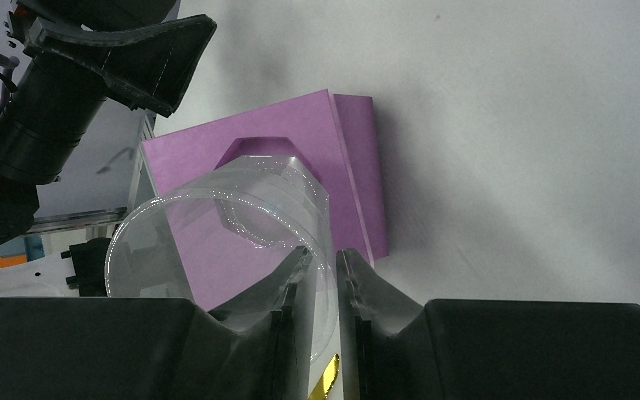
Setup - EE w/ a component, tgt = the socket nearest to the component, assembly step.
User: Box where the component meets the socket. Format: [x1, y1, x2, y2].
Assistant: [130, 120, 370, 360]
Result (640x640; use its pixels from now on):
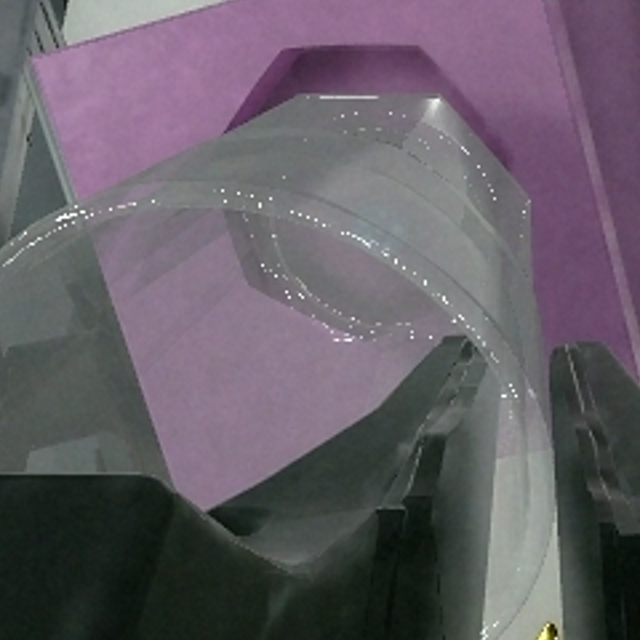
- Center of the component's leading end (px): [381, 227]
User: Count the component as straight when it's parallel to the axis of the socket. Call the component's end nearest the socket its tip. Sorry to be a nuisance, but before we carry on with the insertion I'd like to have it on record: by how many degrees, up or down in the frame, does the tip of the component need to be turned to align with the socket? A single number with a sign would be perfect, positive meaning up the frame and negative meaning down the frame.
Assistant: -9.8°
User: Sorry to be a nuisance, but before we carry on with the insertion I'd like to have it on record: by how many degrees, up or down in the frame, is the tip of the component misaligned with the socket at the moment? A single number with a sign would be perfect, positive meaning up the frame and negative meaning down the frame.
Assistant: +9.8°
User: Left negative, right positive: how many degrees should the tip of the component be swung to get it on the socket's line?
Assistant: 1.5°
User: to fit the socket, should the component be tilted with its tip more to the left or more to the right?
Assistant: right
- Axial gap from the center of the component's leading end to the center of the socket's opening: 8 mm
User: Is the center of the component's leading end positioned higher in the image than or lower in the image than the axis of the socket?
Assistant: Lower
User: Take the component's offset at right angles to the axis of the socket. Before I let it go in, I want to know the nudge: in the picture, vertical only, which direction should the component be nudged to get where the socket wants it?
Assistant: Up
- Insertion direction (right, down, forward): [0.12, -0.20, 0.97]
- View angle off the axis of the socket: 18.6 degrees
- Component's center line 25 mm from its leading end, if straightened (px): [349, 255]
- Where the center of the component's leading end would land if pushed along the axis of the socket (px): [390, 220]
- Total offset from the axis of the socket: 10 mm
